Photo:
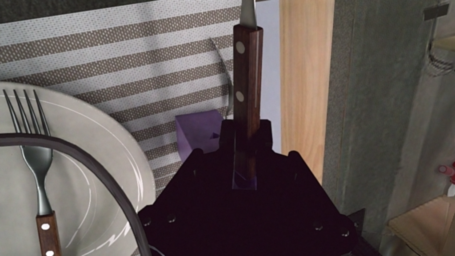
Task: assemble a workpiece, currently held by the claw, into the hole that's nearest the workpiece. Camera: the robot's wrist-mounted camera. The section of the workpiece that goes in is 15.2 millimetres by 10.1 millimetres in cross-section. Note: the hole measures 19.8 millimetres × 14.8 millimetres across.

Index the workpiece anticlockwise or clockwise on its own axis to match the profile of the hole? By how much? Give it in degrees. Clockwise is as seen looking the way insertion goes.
19 degrees clockwise
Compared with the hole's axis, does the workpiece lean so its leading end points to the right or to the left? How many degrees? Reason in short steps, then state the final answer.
Leading end at (245, 174)
50 mm back along its center line: (246, 108)
If it were straight, that would be at (247, 100)
The difference has a component of 0.5 px to the left
At about 1.83 px/mm, that's 0.5 / 1.83 = 0.3 mm
Its back end leans asin(0.3 / 50) = 0° that way
Answer: 0 degrees
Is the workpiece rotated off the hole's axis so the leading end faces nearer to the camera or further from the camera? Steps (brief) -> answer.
If it were straight, the workpiece would be seen about 55° from end-on
It's seen about 44° from end-on
Its back end leans 55 - 44 = 11° nearer to the camera, so its leading end points further from the camera
Answer: further
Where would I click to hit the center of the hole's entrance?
(244, 178)
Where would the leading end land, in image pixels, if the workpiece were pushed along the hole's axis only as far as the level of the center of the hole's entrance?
(245, 178)
